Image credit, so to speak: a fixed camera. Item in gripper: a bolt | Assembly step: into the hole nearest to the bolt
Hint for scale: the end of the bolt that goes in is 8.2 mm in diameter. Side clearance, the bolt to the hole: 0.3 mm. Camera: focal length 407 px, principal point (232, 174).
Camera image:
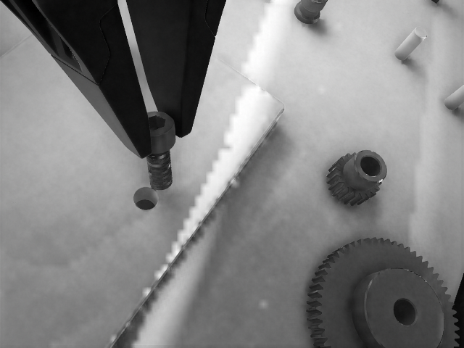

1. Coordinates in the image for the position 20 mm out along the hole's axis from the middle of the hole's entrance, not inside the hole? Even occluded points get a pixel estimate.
(148, 178)

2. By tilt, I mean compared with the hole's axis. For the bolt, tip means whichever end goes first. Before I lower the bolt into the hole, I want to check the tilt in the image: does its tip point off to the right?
Yes

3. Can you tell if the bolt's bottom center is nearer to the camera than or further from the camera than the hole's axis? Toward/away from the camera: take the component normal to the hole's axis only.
Further

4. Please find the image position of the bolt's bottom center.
(161, 182)

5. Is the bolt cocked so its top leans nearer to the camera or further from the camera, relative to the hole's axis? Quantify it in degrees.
Further, 21°

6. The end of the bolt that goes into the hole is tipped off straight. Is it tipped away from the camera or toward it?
toward

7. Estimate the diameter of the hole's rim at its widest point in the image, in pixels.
24 px

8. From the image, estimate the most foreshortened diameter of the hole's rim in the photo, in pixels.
22 px

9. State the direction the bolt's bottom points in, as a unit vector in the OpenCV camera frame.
[-0.04, 0.70, 0.71]

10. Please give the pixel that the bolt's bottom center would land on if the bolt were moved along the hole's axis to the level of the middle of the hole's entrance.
(160, 188)

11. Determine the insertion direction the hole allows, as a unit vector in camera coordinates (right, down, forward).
[-0.23, 0.39, 0.89]

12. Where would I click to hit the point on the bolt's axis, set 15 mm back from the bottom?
(157, 152)

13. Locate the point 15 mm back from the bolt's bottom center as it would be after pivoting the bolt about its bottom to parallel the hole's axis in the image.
(164, 166)

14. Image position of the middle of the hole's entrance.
(146, 198)

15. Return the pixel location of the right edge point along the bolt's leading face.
(172, 182)

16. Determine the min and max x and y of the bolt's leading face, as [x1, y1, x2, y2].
[150, 174, 172, 190]

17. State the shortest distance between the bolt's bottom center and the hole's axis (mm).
6.7 mm
